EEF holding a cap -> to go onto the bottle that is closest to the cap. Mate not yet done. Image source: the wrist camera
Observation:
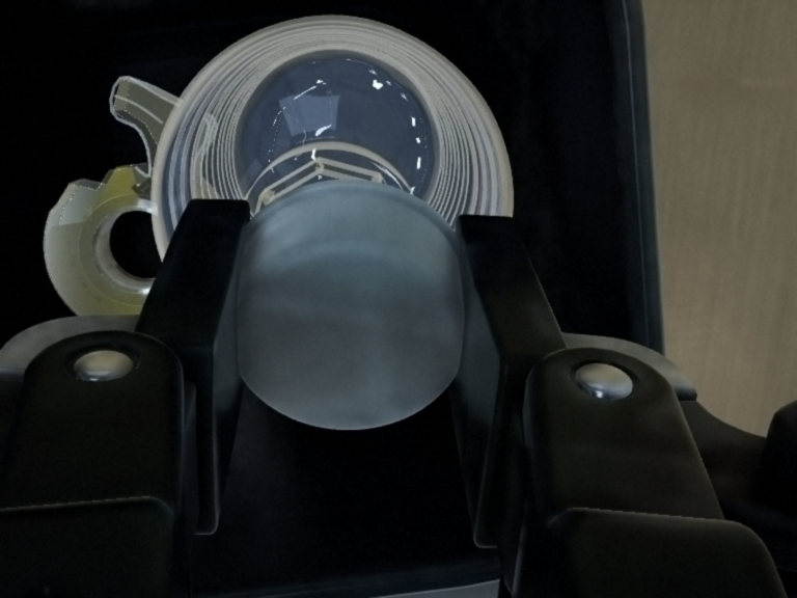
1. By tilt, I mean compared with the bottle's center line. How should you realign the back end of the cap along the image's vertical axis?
Tilt it up

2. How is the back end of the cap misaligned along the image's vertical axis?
Tilted down

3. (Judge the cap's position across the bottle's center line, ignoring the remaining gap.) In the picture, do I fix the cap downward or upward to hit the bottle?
Fix it upward in the picture.

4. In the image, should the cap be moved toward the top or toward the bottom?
Top

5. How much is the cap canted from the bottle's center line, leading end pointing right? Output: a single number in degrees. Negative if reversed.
1
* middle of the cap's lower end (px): (349, 283)
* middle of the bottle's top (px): (330, 248)
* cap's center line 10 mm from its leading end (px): (348, 334)
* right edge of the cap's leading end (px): (468, 283)
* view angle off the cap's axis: 35 degrees
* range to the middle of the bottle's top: 12.3 cm

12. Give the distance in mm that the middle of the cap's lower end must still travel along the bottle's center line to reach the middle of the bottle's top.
Can't tell exactly when looking along the axis: roughly 0 to 9 mm. A side view would settle it.
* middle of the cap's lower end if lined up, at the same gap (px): (329, 258)
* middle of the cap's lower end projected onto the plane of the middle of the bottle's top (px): (348, 272)
